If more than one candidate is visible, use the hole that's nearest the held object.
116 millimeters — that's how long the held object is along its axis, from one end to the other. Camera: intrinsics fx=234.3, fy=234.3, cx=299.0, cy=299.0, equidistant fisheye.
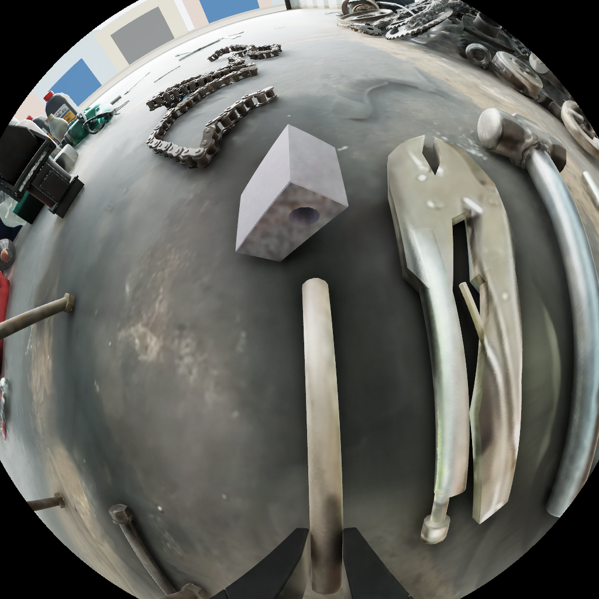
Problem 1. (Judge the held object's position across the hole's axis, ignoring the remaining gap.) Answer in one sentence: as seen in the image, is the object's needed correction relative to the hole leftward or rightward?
Its needed correction is leftward.

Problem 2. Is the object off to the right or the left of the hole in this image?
The right

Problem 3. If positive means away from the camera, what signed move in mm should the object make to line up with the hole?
-17.1 mm

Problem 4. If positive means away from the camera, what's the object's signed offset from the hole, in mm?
+17.1 mm

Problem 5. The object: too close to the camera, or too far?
Too far

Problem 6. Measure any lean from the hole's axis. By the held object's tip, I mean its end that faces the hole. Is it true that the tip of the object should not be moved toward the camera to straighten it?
No

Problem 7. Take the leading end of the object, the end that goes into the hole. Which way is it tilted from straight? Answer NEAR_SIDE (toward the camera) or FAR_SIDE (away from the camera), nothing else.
FAR_SIDE

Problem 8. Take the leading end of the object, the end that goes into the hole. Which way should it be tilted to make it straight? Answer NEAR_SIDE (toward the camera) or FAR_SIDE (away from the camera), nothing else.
NEAR_SIDE
